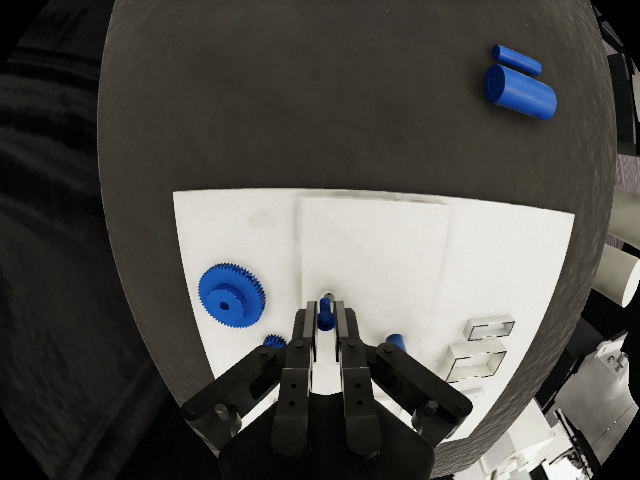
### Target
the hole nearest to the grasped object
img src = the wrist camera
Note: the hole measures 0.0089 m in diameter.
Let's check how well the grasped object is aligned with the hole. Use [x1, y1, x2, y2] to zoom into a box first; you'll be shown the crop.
[290, 260, 390, 360]
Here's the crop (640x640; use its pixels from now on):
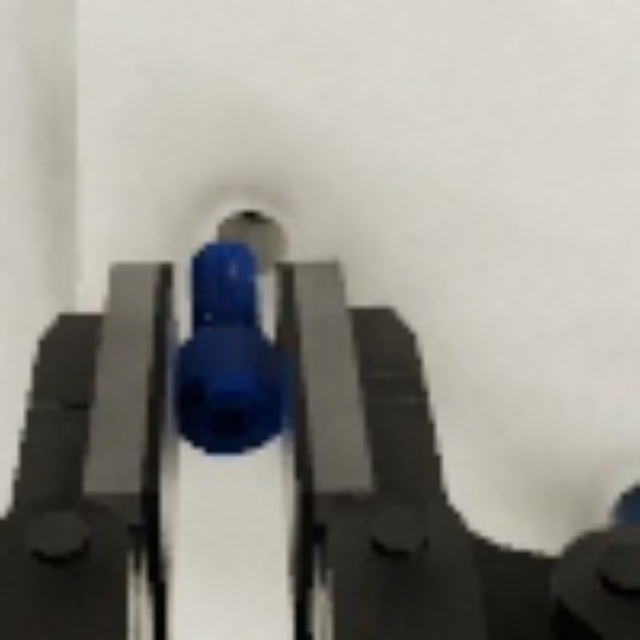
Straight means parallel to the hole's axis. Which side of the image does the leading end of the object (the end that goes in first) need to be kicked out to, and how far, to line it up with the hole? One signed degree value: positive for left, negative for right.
-5°
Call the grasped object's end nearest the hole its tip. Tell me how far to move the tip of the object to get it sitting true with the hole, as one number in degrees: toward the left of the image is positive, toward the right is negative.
-5°
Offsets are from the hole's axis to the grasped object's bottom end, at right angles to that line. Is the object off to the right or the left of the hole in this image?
The left
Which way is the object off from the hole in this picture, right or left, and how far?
Left, 2.9 mm
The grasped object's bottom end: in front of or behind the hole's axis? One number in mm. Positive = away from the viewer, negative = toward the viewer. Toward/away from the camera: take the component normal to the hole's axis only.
0.4
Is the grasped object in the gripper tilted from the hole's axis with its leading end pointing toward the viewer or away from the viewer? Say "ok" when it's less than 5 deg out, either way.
ok
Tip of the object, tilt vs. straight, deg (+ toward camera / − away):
3°
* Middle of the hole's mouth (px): (249, 245)
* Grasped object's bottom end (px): (223, 265)
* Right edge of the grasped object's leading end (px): (256, 266)
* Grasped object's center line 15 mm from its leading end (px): (226, 345)
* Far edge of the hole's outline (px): (246, 277)
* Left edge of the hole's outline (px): (211, 242)
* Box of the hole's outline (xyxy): [211, 213, 287, 277]
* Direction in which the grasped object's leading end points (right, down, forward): [-0.01, -0.37, 0.93]
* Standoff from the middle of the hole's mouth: 4.3 mm
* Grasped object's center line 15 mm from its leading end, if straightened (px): (215, 339)
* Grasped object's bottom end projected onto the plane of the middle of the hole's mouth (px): (225, 246)
